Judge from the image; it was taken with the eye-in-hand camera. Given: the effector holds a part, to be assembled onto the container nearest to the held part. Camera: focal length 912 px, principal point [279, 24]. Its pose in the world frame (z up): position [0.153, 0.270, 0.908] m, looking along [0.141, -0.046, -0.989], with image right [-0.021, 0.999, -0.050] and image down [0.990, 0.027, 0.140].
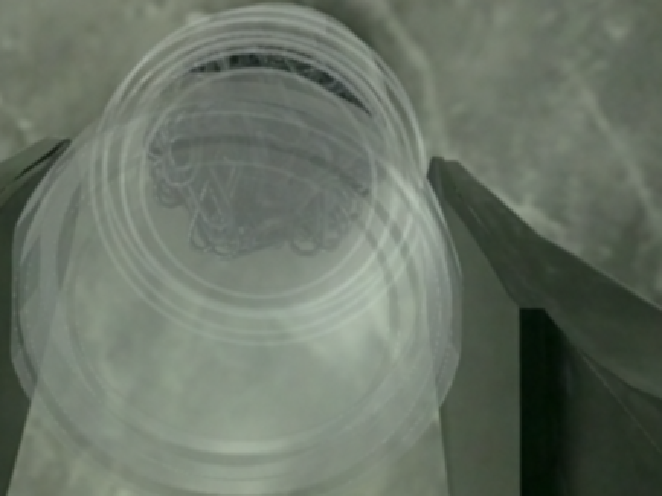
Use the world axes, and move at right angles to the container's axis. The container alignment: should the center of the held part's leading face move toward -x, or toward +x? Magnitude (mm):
-x, 2.1 mm

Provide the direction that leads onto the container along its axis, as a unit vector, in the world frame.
[0.00, 0.00, -1.00]

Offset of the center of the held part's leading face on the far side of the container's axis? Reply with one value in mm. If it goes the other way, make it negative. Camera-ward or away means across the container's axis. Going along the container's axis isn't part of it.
2.1

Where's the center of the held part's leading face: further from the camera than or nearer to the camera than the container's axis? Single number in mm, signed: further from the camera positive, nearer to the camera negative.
2.1

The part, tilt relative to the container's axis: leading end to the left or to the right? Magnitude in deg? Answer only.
left, 1°

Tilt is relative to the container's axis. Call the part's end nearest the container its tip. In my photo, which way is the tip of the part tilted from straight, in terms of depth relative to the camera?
Toward the camera

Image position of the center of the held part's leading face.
[238, 274]

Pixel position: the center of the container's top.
[257, 186]

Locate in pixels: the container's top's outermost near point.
[288, 51]

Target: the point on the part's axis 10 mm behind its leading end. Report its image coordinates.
[232, 311]

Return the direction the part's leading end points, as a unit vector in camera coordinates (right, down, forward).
[0.04, -0.21, 0.98]

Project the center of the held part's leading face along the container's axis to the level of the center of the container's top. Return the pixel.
[256, 198]
